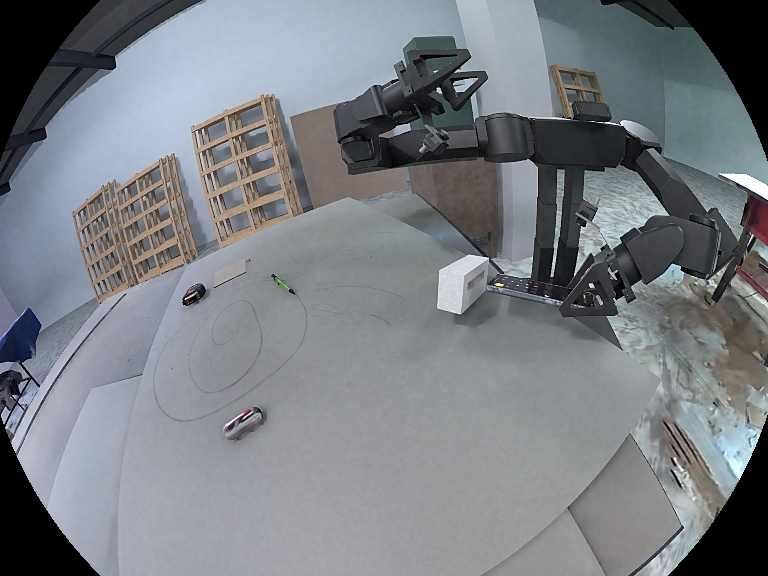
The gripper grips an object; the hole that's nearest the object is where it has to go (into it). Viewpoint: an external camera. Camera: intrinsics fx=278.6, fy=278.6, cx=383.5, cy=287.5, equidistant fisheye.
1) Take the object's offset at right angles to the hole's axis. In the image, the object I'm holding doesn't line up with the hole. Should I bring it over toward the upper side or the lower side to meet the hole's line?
lower
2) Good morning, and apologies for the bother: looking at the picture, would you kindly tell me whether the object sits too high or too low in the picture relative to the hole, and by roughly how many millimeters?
Too high, by 3.2 mm
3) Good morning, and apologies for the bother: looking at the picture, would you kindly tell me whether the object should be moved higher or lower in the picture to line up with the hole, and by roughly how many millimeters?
Lower, by 3.2 mm
